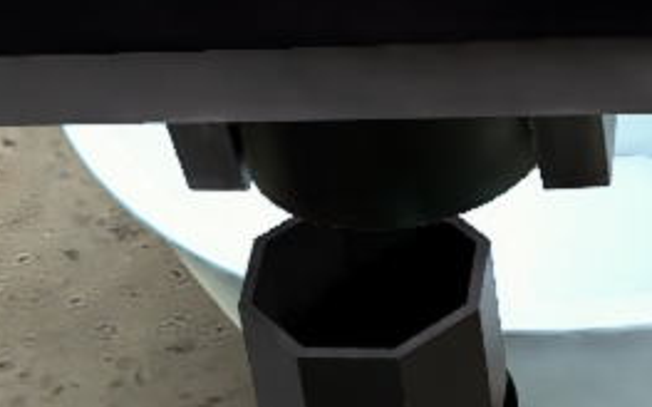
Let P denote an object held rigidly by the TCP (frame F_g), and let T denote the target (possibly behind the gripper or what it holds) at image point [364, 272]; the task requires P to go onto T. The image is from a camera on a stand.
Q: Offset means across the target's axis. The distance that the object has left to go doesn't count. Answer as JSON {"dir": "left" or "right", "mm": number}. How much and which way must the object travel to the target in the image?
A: {"dir": "left", "mm": 6}
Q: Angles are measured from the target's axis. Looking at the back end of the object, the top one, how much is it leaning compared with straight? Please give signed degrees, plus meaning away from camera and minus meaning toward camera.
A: +6°
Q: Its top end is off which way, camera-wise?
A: Away from the camera.
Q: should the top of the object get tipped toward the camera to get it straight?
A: yes
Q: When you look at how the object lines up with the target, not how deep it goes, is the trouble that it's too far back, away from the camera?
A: Yes
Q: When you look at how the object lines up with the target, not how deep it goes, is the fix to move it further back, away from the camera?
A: No
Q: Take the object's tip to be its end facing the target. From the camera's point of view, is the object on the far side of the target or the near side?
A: The far side
